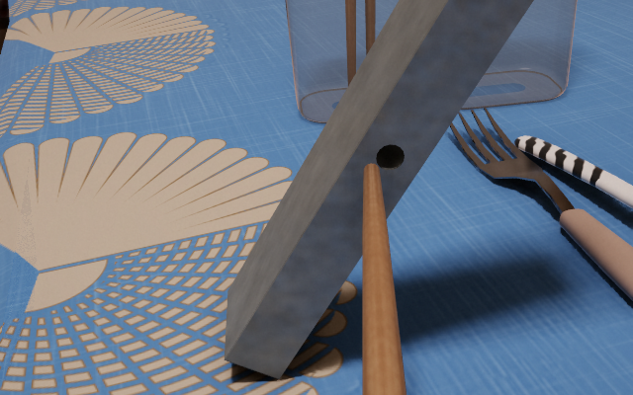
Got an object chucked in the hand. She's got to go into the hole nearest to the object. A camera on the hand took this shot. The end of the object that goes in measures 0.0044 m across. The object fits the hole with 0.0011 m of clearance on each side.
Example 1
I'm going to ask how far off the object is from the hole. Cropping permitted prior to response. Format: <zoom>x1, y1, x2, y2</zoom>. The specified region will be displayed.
<zoom>310, 130, 420, 240</zoom>
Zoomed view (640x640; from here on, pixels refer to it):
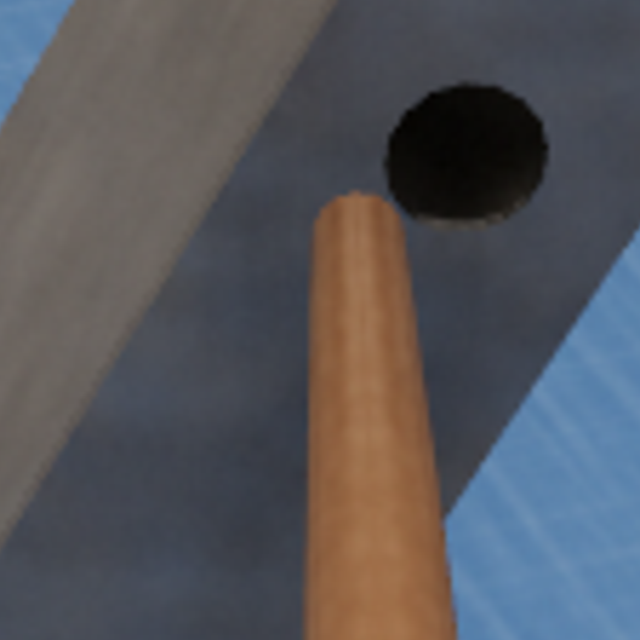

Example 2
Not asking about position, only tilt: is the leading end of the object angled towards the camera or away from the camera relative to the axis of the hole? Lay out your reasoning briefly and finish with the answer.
Leading end at [357, 227]
20 mm back along its center line: [369, 435]
If it were straight, that would be at [436, 480]
The difference has a component of 61.8 px towards the camera
At about 24.11 px/mm, that's 61.8 / 24.11 = 2.6 mm
Its tail end leans asin(2.6 / 20) = 7° that way, so its leading end points away from the camera
=> away

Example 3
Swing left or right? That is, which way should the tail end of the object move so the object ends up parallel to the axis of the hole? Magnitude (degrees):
right, 5°

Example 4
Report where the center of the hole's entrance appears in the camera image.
[466, 158]

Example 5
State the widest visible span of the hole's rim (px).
166 px

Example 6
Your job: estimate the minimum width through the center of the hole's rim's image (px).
145 px

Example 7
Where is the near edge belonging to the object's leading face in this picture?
[343, 185]

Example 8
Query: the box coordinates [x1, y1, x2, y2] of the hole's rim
[383, 83, 548, 233]

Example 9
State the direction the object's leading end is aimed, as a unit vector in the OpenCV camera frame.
[0.05, -0.40, 0.91]

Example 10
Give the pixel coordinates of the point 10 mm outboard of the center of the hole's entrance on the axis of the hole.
[508, 271]

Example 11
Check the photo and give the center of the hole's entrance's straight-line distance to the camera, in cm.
17.1 cm

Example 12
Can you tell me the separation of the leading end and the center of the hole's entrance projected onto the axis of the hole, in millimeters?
4.6 mm

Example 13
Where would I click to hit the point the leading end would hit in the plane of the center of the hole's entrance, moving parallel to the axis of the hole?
[341, 176]
